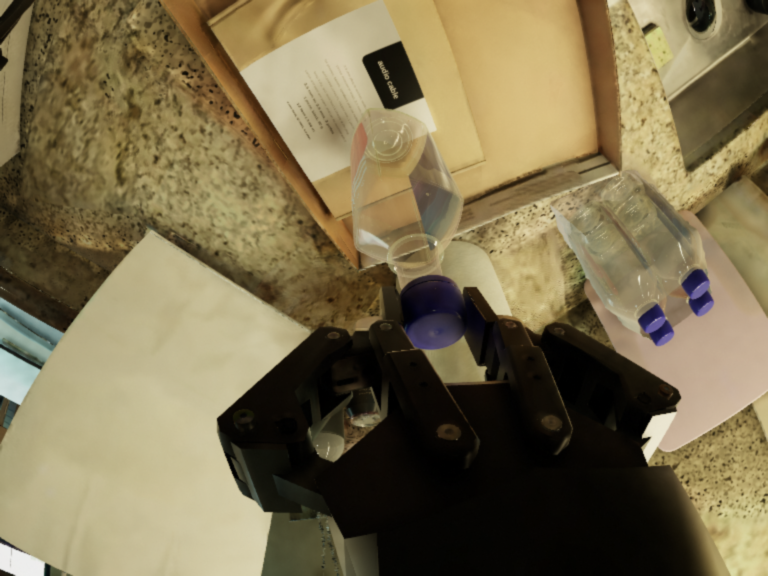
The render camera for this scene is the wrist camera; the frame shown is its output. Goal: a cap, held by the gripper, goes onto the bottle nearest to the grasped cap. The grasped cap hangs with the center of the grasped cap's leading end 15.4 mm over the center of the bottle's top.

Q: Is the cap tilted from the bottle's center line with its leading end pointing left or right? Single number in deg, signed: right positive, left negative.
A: 2
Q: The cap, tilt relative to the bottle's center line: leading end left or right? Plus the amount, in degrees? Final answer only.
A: 2° right
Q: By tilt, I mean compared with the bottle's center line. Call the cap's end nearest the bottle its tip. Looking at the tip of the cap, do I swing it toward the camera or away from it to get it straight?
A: Toward
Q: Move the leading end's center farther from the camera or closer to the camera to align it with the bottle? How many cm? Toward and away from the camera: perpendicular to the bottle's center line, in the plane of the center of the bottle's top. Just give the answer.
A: 0.49 cm farther
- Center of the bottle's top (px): (421,281)
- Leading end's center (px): (429,296)
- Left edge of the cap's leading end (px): (399,303)
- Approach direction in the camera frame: [-0.09, -0.73, 0.67]
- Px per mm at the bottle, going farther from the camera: 1.3
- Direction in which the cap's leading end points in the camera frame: [-0.05, -0.69, 0.72]
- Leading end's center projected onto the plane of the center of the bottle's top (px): (424,273)
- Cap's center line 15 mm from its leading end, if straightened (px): (435,321)
